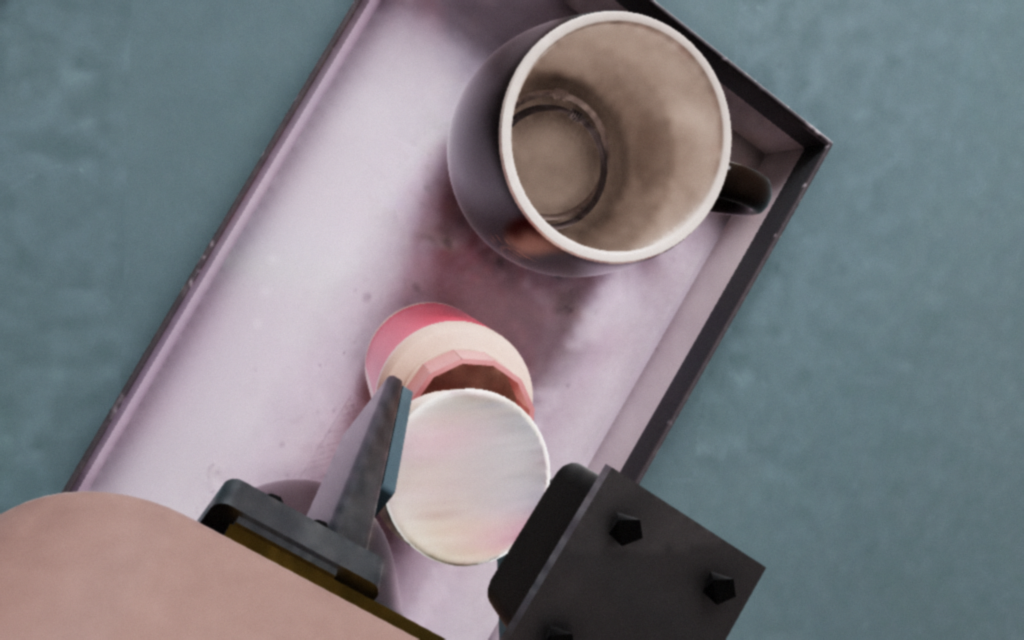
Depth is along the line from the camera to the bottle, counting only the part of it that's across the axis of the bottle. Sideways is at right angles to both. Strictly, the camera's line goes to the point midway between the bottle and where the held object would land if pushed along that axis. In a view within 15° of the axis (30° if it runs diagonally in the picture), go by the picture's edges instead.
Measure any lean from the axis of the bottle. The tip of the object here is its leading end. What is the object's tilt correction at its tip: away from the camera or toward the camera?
The tip needs 7° toward the camera.

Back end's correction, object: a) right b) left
b

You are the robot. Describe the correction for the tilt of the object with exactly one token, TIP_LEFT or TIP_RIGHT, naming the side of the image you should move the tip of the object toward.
TIP_RIGHT

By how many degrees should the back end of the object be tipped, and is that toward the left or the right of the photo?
14°, toward the left.

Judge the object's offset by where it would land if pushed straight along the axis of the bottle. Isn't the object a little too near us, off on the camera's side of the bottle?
No

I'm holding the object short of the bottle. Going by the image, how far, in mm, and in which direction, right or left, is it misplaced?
11.7 mm, left

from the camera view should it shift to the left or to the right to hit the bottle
to the right

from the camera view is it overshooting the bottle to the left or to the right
to the left
